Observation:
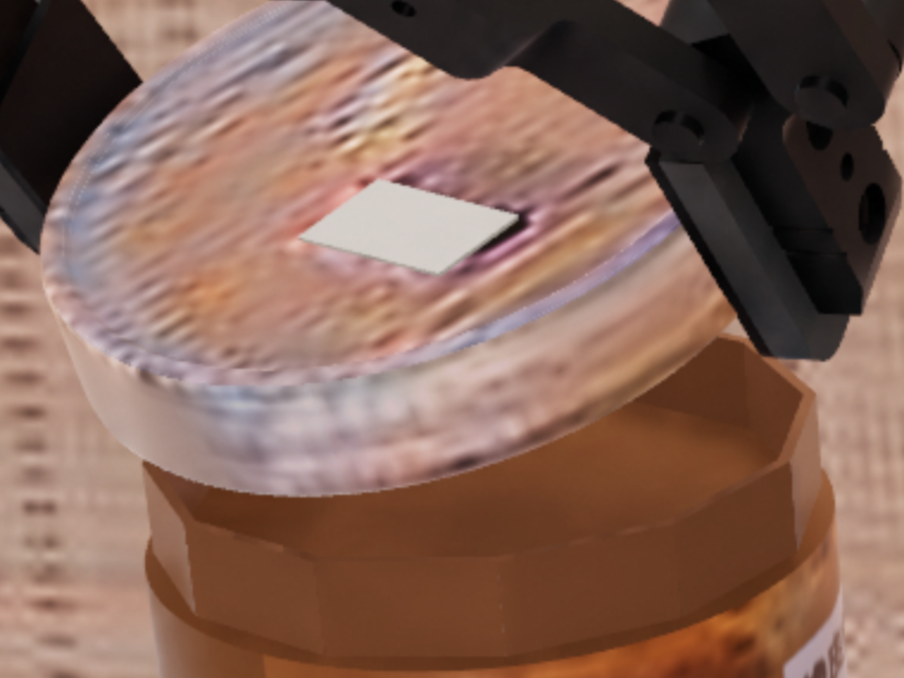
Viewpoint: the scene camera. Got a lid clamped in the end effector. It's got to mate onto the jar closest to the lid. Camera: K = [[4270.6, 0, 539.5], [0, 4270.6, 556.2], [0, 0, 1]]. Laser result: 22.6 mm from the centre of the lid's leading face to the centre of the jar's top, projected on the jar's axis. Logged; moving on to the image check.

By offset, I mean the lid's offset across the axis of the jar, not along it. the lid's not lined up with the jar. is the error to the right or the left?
to the left

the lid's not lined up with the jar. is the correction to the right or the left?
to the right

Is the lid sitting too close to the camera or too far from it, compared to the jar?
Too close

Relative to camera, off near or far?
Near

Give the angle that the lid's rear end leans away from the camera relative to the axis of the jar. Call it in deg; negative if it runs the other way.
-14

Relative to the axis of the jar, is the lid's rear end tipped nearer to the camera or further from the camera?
nearer

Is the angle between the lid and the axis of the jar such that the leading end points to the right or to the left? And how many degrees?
right, 12°

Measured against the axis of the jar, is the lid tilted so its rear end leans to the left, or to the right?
left

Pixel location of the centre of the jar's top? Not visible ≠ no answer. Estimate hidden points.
(479, 428)

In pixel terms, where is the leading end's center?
(439, 253)

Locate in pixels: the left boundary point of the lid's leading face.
(80, 354)

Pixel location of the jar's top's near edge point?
(494, 562)

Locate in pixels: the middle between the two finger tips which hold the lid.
(494, 295)

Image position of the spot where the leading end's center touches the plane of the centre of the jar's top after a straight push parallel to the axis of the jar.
(458, 442)

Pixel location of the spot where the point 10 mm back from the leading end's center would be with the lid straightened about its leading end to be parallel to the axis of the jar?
(430, 167)

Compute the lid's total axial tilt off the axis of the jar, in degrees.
18°
